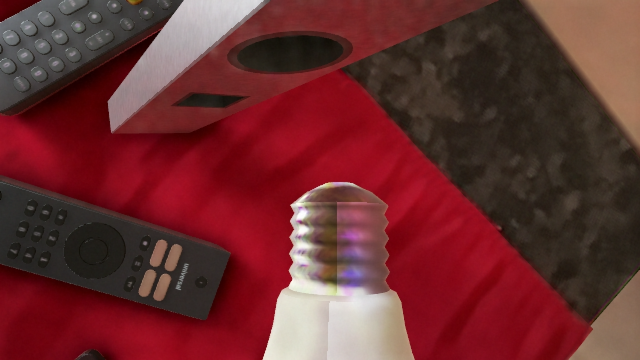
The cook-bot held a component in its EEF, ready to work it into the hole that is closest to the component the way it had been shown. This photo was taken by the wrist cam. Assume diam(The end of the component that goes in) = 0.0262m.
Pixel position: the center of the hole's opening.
[290, 56]

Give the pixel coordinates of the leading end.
[339, 184]

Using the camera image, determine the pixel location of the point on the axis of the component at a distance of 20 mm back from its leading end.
[338, 259]

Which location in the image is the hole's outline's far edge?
[294, 71]

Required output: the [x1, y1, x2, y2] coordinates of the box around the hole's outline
[237, 35, 343, 71]

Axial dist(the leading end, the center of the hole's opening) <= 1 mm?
no

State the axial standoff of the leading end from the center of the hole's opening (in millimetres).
36

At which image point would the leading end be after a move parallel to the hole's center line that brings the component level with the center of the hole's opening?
[326, 53]

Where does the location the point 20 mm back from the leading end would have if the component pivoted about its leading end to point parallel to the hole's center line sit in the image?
[346, 256]

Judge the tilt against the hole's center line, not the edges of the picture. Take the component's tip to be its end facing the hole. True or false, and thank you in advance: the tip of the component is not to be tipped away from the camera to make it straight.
True

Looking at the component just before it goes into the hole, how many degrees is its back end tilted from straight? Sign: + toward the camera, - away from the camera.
+11°

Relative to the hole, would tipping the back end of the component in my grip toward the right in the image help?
Yes

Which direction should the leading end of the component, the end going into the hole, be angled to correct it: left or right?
left
